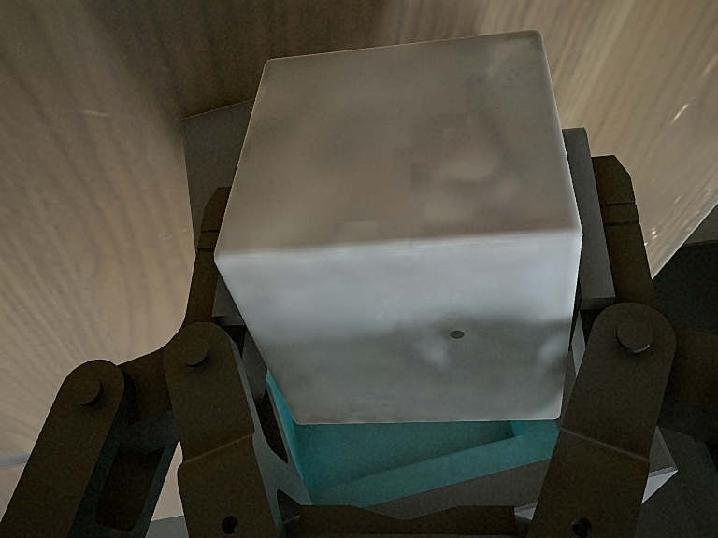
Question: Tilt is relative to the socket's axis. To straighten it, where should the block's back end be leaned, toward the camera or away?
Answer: It should be leaned toward the camera.

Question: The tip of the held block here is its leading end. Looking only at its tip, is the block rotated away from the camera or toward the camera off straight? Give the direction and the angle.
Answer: Toward the camera, 10.8°

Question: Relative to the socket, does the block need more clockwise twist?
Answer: No.

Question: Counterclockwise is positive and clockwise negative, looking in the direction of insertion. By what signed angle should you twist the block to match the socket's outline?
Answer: +14.3°

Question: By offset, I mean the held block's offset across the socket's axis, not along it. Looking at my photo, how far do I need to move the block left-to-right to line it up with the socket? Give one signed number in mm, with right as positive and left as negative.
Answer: -13 mm

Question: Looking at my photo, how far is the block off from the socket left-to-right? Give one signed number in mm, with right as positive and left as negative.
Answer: +13 mm

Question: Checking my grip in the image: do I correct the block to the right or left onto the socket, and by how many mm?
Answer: Left, 13 mm
